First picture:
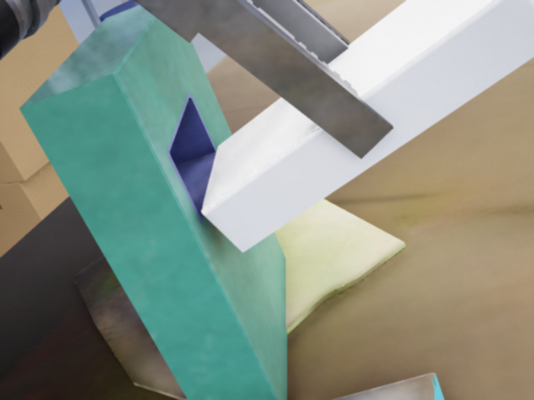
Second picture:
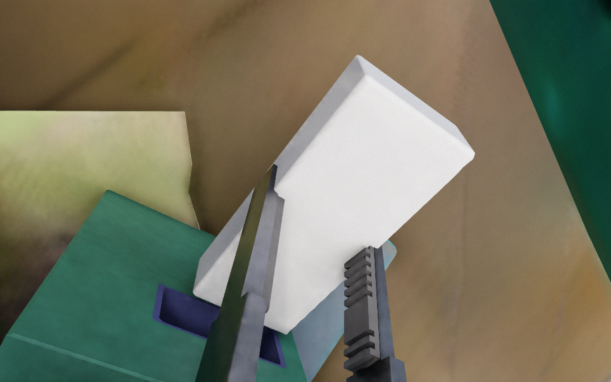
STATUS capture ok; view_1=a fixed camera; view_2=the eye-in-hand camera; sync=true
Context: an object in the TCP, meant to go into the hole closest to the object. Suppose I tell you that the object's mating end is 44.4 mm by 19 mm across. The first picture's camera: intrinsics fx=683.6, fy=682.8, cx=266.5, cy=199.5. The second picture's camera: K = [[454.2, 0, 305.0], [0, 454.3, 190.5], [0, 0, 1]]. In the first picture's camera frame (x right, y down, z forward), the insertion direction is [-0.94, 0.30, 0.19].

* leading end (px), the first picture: (227, 196)
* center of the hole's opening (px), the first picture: (195, 152)
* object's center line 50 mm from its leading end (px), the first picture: (350, 106)
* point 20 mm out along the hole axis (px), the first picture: (252, 132)
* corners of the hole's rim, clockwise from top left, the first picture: (190, 95), (215, 151), (200, 218), (169, 152)
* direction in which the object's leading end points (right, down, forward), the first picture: [-0.76, 0.54, 0.36]
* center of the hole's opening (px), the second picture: (221, 325)
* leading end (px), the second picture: (241, 299)
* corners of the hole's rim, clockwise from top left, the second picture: (164, 286), (272, 329), (281, 365), (158, 320)
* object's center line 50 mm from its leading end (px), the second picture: (312, 219)
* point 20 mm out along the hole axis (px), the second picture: (247, 282)
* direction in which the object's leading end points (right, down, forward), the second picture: [-0.58, 0.68, 0.44]
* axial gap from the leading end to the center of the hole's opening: 5.7 mm
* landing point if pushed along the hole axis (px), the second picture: (235, 310)
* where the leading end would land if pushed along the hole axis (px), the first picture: (211, 201)
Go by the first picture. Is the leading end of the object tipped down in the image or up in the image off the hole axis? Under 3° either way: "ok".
down
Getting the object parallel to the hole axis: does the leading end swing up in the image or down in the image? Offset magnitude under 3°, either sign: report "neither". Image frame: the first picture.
up
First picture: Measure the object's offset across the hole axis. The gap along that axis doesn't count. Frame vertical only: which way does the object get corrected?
Toward the top
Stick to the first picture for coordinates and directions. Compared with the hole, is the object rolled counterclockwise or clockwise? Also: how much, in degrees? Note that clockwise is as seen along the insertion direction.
counterclockwise, 1.5°
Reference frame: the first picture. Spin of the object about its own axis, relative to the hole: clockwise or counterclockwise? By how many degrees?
counterclockwise, 1.5°
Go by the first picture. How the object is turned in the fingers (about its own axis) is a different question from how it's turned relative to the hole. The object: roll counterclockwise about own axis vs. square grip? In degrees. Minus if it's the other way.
+0.5
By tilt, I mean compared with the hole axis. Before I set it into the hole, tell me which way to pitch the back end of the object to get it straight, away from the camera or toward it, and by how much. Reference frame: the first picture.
Away from the camera by 10.2°
